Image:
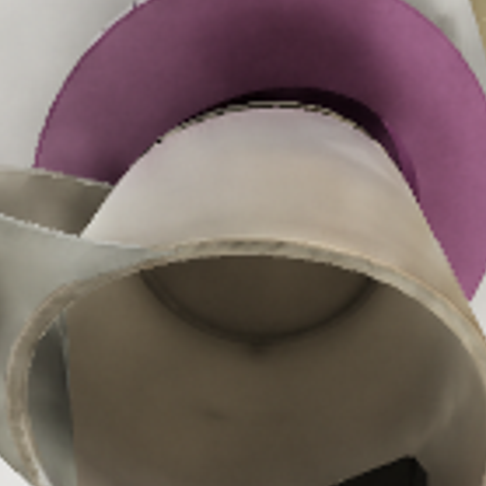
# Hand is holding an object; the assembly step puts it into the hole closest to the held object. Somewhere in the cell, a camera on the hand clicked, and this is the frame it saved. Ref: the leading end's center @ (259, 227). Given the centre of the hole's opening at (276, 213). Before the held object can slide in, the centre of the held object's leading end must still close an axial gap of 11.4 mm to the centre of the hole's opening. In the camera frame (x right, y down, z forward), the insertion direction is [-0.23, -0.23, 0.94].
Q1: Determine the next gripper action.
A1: Tilt the object's rear end 6.3° right, pivoting on its leading end. Move the object 5.9 mm right and 2.0 mm away from the camera. Then guide it straight in.
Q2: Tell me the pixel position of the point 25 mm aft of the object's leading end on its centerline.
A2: (260, 261)
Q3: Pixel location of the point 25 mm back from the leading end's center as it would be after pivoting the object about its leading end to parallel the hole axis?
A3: (271, 260)
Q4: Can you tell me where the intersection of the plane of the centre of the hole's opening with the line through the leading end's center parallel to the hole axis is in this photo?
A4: (255, 214)
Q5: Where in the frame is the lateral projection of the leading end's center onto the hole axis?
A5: (281, 226)
